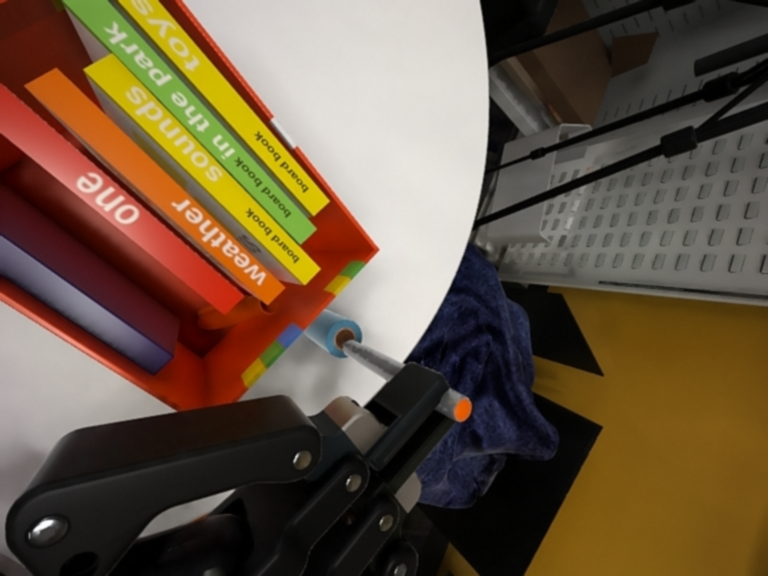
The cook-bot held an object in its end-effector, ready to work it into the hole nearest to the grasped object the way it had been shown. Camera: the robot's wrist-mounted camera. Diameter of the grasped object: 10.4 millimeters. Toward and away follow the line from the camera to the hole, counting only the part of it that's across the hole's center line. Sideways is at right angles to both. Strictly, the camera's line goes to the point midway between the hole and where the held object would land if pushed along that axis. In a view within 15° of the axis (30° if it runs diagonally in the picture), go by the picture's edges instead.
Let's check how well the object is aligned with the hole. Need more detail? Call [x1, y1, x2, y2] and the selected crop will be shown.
[280, 260, 380, 360]
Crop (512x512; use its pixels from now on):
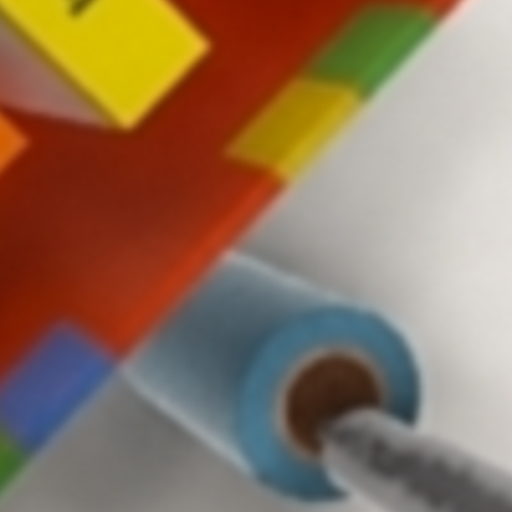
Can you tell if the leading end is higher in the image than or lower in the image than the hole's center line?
lower
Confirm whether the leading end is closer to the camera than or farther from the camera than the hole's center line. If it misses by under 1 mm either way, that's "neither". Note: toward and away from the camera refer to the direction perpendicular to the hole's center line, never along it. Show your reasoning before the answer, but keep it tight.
Leading end at (323, 428), hole at (332, 405)
Gap along the axis ≈ 5.6 mm
Pushed straight in, it lands at (305, 416)
Its miss has a component of 17.8 px closer to the camera
Scale that way ≈ 7.4 px/mm
Offset = 17.8 / 7.4 = 2.4 mm
Answer: closer
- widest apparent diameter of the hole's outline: 103 px
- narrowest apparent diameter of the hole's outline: 89 px
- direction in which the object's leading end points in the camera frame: [-0.51, -0.08, 0.86]
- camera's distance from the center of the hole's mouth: 20.6 cm
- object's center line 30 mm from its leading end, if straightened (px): (441, 499)
